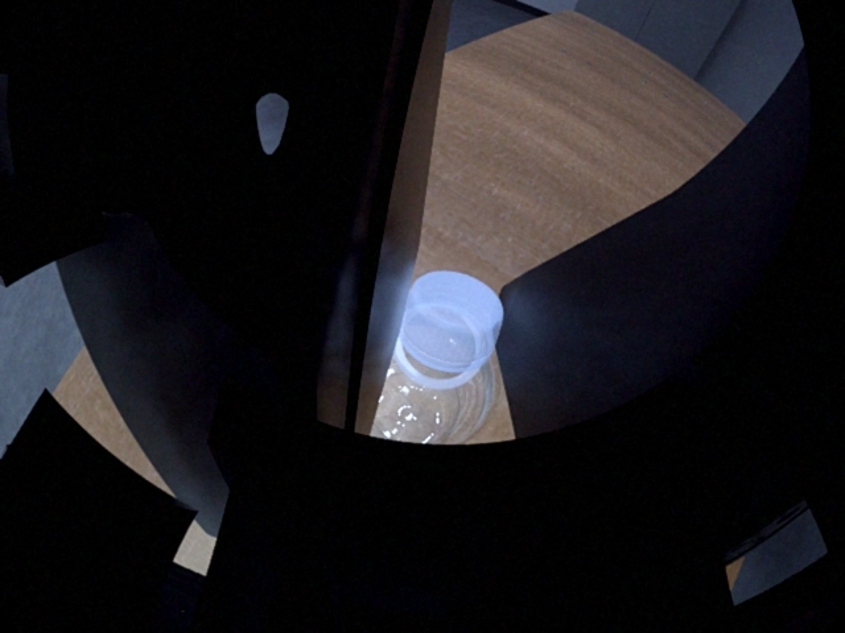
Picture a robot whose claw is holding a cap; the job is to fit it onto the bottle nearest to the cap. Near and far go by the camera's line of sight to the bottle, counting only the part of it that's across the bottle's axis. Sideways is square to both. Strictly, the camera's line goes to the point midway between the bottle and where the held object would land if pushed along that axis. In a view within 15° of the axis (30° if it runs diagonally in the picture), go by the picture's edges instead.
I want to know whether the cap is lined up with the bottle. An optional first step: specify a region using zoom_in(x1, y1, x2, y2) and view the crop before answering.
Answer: zoom_in(400, 260, 570, 430)
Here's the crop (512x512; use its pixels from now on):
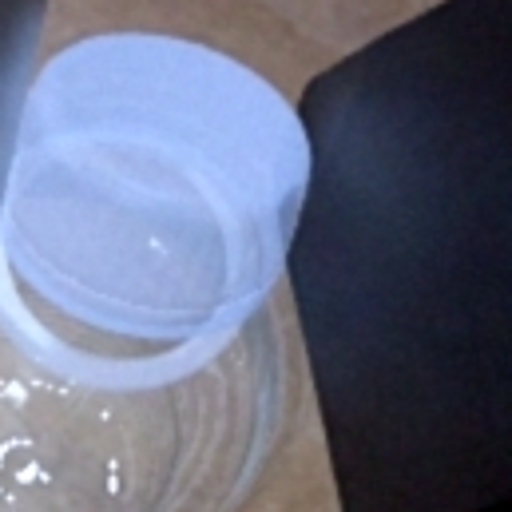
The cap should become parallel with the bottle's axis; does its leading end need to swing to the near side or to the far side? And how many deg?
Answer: 26° to the far side
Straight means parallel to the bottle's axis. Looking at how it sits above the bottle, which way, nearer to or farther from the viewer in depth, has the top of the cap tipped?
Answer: Away from the viewer
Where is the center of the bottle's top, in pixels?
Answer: (120, 247)
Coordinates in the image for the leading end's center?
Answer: (138, 225)
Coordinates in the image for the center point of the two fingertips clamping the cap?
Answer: (150, 91)
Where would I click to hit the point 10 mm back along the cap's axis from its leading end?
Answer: (166, 145)
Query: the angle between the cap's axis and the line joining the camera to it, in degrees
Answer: 49
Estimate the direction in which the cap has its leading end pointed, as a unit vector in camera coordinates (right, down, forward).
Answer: [-0.21, 0.74, 0.64]
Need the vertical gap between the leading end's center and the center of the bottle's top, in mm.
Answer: 7.9
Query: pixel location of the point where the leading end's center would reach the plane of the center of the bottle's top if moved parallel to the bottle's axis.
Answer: (125, 252)
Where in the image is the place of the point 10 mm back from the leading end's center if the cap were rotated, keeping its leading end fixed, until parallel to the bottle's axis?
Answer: (157, 184)
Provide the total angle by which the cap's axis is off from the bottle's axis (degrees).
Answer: 26
